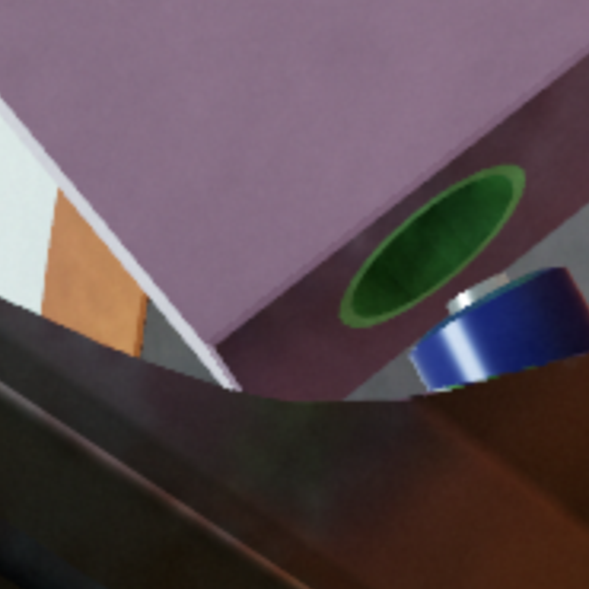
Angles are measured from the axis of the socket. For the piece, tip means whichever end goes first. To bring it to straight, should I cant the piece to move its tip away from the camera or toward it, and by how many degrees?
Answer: Tip away from the camera, 11°
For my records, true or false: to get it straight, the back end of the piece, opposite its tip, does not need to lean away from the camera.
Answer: True
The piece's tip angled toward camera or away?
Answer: toward
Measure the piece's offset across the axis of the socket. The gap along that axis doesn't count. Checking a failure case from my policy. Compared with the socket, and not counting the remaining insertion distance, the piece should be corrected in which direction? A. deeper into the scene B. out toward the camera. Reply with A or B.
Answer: A
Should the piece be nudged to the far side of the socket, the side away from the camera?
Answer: Yes
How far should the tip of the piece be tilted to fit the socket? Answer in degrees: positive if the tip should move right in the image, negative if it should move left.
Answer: -12°
